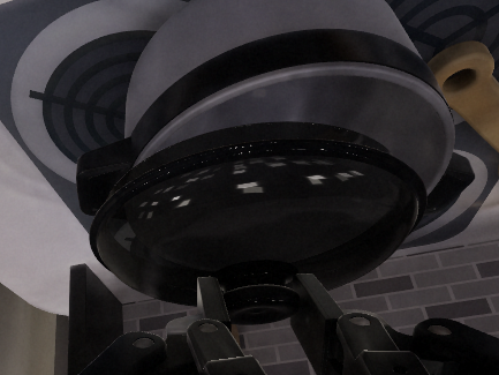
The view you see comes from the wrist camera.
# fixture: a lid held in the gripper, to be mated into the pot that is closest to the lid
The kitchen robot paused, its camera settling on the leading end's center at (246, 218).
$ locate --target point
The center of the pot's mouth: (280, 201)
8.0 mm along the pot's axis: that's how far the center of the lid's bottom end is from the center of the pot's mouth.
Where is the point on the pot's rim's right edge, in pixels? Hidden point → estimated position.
(442, 163)

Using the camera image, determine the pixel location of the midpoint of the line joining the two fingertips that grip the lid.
(252, 298)

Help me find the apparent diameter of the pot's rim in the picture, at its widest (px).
321

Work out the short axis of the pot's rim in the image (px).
178

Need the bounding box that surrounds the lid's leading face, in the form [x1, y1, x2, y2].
[103, 121, 402, 271]

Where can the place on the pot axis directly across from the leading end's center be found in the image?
(284, 218)

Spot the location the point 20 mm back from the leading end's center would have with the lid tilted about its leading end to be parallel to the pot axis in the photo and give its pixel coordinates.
(254, 263)

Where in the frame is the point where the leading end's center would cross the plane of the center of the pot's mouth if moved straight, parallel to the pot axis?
(243, 201)

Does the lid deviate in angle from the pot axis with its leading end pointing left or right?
Right

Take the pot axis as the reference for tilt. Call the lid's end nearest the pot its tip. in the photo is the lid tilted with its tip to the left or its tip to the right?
right

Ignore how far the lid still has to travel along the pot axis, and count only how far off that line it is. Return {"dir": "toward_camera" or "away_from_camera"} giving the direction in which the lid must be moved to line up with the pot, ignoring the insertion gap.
{"dir": "away_from_camera"}

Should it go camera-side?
No.

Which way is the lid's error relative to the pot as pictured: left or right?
Left

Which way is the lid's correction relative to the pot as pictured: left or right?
Right

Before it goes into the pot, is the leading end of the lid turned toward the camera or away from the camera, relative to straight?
toward

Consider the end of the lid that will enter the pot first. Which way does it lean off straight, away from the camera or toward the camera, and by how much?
Toward the camera, 4°
